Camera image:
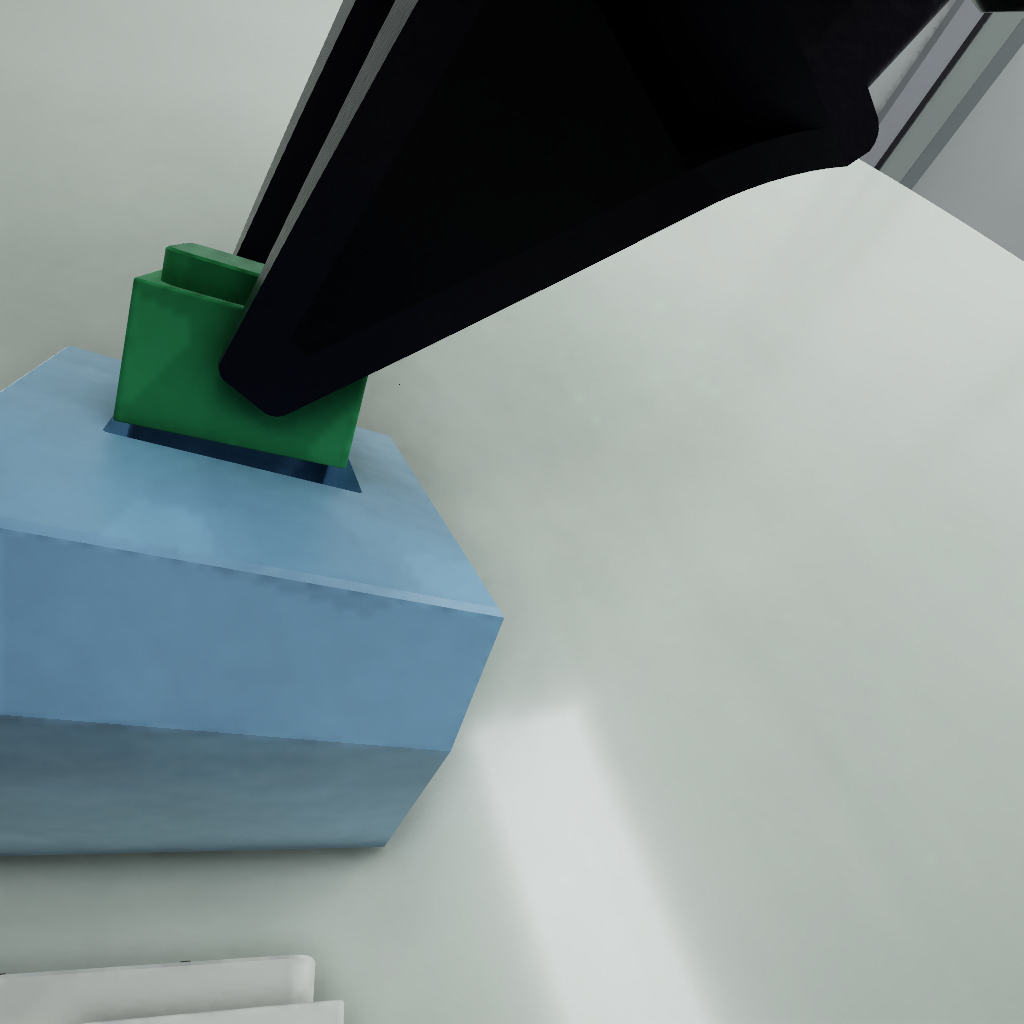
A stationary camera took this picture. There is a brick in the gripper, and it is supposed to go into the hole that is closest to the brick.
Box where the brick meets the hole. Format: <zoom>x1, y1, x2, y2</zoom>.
<zoom>0, 230, 440, 670</zoom>
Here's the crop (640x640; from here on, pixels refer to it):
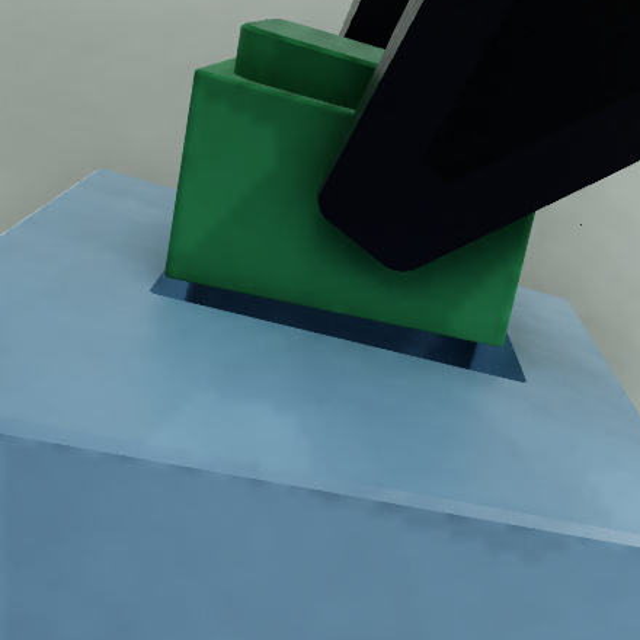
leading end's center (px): [354, 275]
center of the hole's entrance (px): [354, 293]
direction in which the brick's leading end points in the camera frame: [-0.30, 0.91, 0.28]
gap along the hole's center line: 1.6 mm
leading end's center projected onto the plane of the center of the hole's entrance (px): [350, 288]
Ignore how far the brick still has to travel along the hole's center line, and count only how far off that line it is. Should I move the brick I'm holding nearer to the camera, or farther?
I should move it nearer.
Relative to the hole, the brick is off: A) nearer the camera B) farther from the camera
B
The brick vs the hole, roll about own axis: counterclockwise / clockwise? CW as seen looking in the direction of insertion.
clockwise
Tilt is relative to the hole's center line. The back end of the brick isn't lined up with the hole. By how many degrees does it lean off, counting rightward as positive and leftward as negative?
-3.5°
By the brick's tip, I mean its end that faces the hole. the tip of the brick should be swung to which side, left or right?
left
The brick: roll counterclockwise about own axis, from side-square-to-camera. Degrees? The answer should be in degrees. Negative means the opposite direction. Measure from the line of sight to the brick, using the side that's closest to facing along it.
-1.2
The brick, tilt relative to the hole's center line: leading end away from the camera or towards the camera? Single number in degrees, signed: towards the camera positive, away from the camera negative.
-0.6
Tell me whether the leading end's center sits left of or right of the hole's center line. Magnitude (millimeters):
left, 0.5 mm
